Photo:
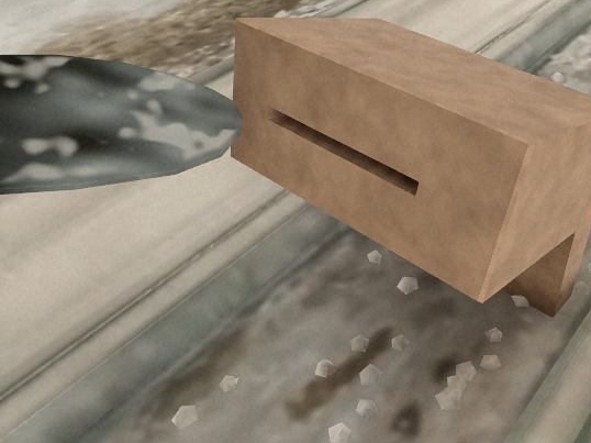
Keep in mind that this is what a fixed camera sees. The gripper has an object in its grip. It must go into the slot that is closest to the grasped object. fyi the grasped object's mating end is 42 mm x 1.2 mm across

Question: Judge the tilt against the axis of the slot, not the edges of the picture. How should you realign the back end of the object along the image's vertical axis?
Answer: Tilt it down
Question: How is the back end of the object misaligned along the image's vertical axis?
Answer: Tilted up
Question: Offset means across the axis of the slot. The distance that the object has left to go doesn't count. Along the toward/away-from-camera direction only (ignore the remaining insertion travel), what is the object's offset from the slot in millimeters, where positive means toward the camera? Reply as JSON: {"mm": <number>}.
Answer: {"mm": -26}
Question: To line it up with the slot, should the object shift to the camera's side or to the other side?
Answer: the camera's side
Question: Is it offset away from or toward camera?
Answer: Away
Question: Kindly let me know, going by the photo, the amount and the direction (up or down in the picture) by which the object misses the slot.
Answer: Up, 13 mm
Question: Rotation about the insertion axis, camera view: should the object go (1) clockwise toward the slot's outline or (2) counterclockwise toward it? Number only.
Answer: 2
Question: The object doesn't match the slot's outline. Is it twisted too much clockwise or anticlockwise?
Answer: clockwise
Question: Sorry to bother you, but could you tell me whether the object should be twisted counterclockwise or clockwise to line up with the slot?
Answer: Counterclockwise
